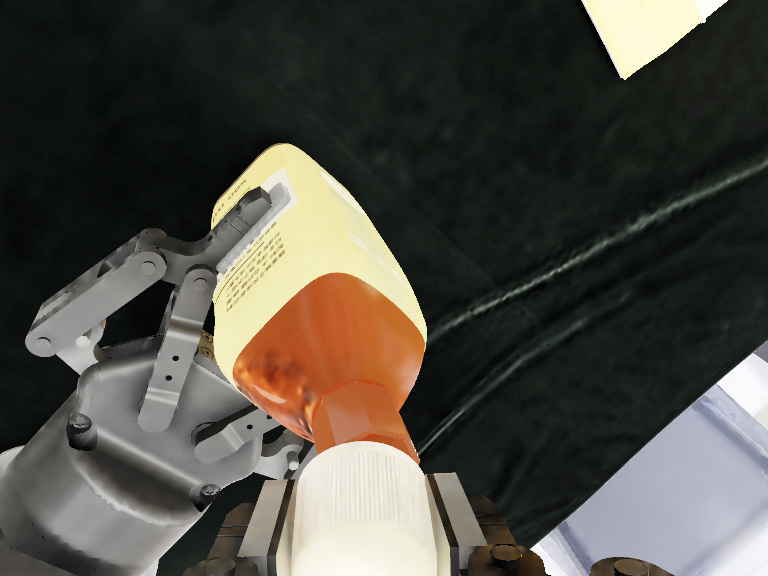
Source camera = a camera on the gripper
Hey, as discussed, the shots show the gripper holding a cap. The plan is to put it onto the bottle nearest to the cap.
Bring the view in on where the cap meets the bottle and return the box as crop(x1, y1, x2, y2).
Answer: crop(210, 306, 480, 576)
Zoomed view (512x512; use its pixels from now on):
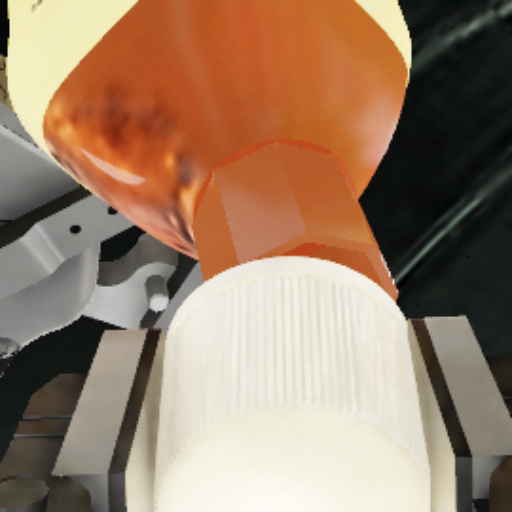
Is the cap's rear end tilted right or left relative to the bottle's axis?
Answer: Left
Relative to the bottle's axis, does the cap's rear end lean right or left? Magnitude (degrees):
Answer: Left, 10 degrees
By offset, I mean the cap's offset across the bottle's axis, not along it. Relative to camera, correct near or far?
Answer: Far
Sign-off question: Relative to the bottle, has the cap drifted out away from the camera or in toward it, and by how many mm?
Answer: In toward the camera, 2.0 mm
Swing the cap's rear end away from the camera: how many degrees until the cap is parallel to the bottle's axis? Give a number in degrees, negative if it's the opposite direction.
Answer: +5
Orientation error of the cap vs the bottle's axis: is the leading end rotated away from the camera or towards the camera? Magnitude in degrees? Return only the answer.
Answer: Away, 5 degrees
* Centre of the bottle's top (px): [308, 309]
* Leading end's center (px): [290, 354]
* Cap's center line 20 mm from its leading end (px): [294, 478]
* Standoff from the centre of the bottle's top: 8.5 mm
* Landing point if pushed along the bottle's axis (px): [276, 309]
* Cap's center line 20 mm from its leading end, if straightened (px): [330, 480]
